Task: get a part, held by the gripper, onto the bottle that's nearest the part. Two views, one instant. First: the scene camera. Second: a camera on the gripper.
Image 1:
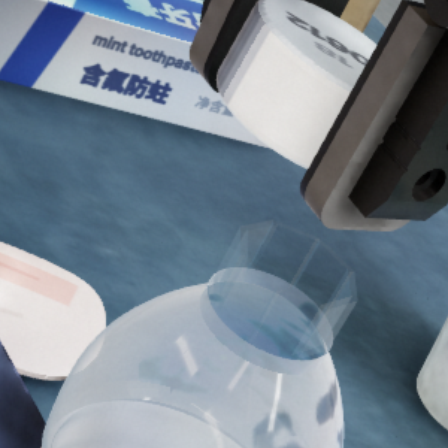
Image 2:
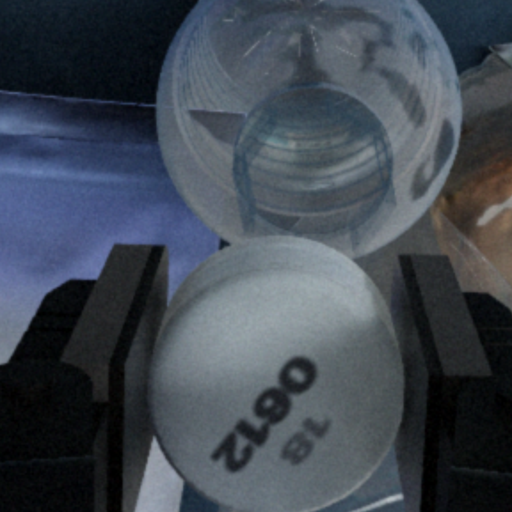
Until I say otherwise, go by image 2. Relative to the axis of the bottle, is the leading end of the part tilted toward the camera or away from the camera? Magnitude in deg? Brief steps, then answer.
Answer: If it were straight, the part would be seen about 26° from end-on
It's seen about 21° from end-on
Its back end leans 26 - 21 = 5° toward the camera, so its leading end points away from the camera
Answer: away, 5°

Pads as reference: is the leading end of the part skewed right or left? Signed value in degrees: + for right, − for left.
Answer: 0

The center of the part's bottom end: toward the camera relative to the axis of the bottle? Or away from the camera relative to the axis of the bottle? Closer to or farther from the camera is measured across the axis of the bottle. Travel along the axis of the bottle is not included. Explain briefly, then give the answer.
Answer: Image 2: leading end at [277, 346], bottle at [314, 190]
Image 1: leading end at [294, 127], bottle at [299, 263]
Let g be the gap along the axis, d the offset away from image 2's camera, and s the offset to the right in image 2
s ≈ -5.8 mm
In image 2 it looks 19.7 mm out along the axis: 0.32 g + 0.95 d + 0.05 s = 19.7
In image 1 it looks 19.2 mm out along the axis: 0.87 g - 0.39 d - 0.29 s = 19.2
Solving: g = 25.7 mm, d = 12.4 mm
Answer: away
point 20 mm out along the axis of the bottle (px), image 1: [349, 177]
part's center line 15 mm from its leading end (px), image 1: [339, 52]
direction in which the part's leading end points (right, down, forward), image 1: [-0.54, 0.69, 0.47]
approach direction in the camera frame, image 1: [-0.49, 0.68, 0.54]
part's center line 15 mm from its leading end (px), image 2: [276, 394]
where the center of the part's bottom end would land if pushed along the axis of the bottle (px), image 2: [278, 269]
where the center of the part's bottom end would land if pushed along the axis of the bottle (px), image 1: [232, 244]
